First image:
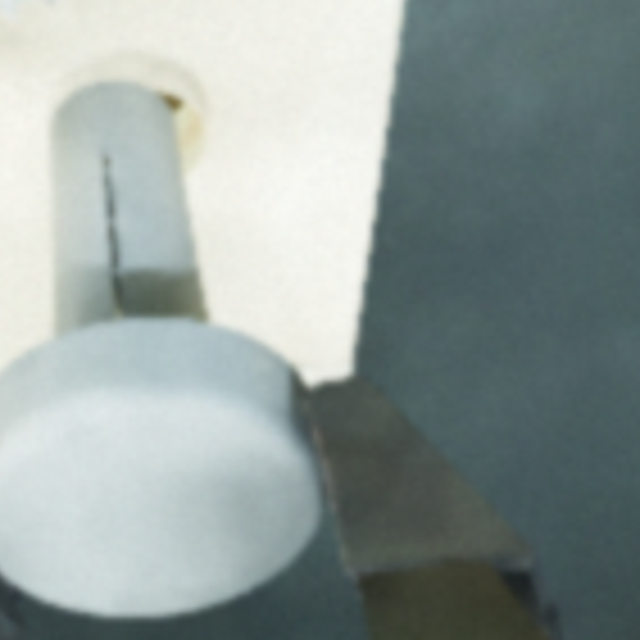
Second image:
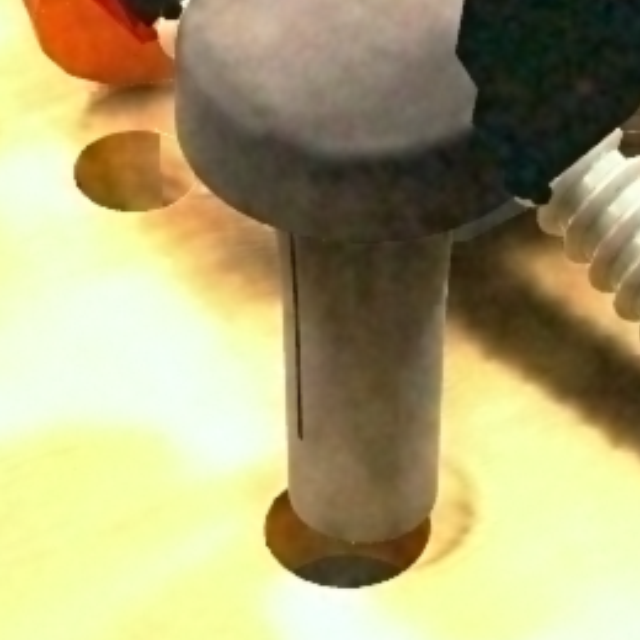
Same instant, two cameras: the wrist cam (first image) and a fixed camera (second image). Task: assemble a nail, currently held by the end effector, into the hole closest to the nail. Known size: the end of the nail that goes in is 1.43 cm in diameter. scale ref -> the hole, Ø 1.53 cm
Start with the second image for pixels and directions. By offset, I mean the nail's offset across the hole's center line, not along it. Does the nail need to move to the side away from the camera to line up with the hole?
No

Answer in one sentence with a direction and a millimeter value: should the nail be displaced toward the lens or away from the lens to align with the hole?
It should be displaced 4.0 mm toward the lens.

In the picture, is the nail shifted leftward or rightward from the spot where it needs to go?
It's shifted rightward.
